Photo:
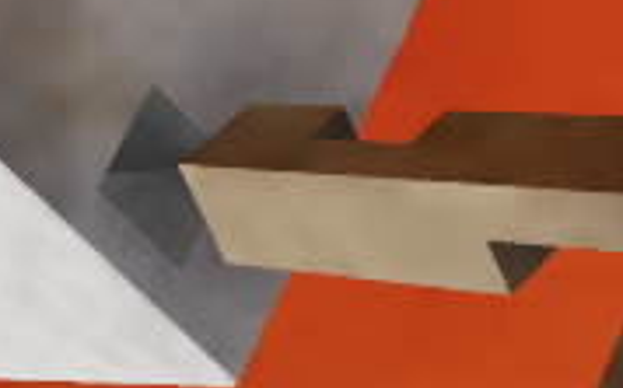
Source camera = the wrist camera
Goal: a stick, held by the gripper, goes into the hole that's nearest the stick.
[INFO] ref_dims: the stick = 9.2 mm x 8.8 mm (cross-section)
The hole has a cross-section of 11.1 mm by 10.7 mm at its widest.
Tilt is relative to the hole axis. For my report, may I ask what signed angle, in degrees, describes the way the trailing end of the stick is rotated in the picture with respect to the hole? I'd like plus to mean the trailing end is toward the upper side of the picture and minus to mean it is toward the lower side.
-5°

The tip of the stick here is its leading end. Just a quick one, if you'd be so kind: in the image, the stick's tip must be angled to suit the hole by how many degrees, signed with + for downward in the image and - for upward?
+5°

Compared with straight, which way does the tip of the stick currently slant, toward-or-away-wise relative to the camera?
Away from the camera

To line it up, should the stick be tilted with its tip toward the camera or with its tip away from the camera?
Tilt it 3° with its tip toward the camera.

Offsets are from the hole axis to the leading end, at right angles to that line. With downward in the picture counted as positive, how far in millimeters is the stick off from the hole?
+1 mm

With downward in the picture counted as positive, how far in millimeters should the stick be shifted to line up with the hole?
-1 mm

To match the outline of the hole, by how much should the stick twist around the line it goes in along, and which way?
Anticlockwise, 20°.

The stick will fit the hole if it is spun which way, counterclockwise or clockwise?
counterclockwise
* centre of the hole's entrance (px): x=167, y=176
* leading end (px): x=238, y=182
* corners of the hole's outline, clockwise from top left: x=153, y=83, x=235, y=165, x=181, y=270, x=96, y=189
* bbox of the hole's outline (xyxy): [96, 83, 235, 270]
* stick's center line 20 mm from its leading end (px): x=415, y=195
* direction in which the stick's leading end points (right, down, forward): [-0.62, 0.08, 0.78]
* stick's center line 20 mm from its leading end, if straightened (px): x=425, y=171
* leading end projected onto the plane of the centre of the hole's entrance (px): x=166, y=186
